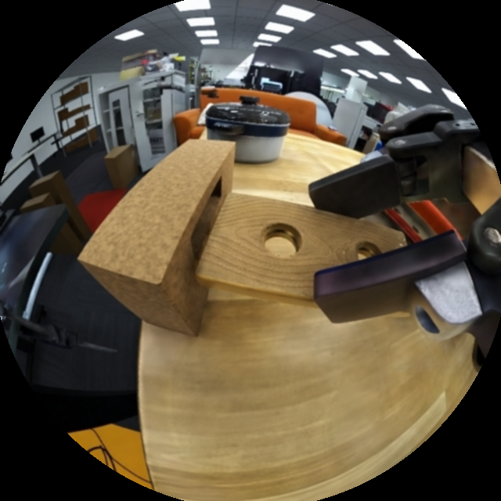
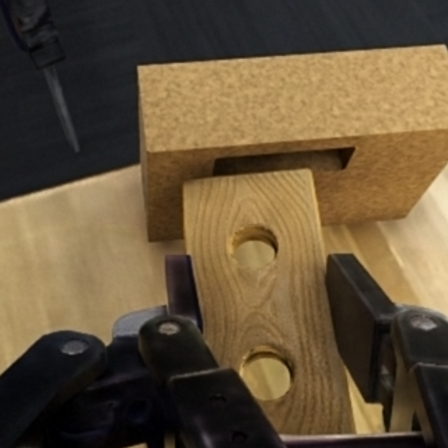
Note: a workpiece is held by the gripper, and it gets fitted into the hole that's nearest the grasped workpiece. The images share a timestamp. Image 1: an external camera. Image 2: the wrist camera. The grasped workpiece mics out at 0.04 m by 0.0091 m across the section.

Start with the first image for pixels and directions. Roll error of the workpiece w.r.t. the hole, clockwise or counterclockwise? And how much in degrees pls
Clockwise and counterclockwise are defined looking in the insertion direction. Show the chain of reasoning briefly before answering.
Across its leading end, its midline runs from (194, 280) to (227, 198)
Matched to the hole, that would run from (192, 276) to (228, 203)
So it's rolled about 9° counterclockwise
Answer: 9° counterclockwise
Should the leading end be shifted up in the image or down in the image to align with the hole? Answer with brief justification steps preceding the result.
Leading end at (212, 233), hole at (209, 211)
Gap along the axis ≈ 5.0 mm
Pushed straight in, it lands at (200, 231)
Its miss has a component of 20.4 px down in the image
Scale that way ≈ 2.41 px/mm
Offset = 20.4 / 2.41 = 8.5 mm
Answer: Up
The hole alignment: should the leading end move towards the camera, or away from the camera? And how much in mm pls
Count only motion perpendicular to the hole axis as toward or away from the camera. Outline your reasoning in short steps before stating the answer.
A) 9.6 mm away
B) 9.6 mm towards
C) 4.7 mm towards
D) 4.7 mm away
The first image: leading end at (212, 233), hole at (209, 211)
The second image: leading end at (246, 180), hole at (282, 164)
Let g be the gap along the axis, d the offset away from the first image's camera, and s the offset downward in the first image
s ≈ 8.5 mm
In the first image it looks 2.5 mm out along the axis: 0.97 g + 0.24 d - 0.01 s = 2.5
In the second image it looks -12.1 mm across the axis (right is positive): 0.49 d - 0.87 s = -12.1
Solving: g = 5.0 mm, d = -9.6 mm
Answer: A
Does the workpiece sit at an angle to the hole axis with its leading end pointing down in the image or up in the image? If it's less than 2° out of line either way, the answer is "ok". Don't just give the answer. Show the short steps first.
Leading end at (212, 233)
50 mm back along its center line: (340, 257)
If it were straight, that would be at (334, 254)
The difference has a component of 1.5 px down in the image
At about 2.5 px/mm, that's 1.5 / 2.5 = 0.6 mm
Its back end leans asin(0.6 / 50) = 1° that way, so its leading end points up in the image
Answer: ok
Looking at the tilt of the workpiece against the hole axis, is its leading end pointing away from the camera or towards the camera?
Away
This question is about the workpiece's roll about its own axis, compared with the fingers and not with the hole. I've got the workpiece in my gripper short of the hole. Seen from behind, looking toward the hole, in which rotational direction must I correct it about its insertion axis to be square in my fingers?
Clockwise
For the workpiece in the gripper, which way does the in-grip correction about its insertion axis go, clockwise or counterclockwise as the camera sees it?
clockwise
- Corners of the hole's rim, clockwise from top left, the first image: (221, 174), (221, 196), (195, 263), (190, 238)
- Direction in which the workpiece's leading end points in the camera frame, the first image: [-0.98, -0.19, 0.10]
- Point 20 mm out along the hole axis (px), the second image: (295, 219)
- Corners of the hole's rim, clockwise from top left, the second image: (214, 158), (356, 146), (344, 170), (211, 181)
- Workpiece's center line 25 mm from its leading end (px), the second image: (253, 250)
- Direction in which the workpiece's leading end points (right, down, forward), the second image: [-0.02, -0.83, 0.56]
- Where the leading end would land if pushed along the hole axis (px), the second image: (243, 166)
